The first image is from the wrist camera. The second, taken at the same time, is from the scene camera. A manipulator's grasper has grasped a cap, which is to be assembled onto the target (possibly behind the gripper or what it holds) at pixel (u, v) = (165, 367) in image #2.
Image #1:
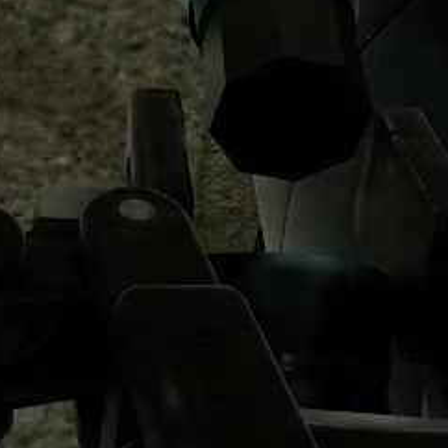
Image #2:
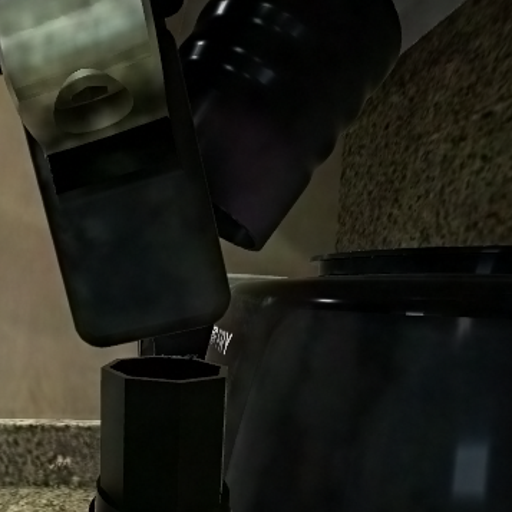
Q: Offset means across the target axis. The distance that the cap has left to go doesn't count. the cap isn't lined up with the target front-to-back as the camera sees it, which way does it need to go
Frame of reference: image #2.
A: back, away from the camera
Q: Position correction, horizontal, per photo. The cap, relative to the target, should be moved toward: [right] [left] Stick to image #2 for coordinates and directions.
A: Left
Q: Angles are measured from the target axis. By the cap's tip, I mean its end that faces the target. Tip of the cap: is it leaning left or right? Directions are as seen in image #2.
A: Left.
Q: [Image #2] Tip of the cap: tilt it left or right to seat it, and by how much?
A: Right by 33°
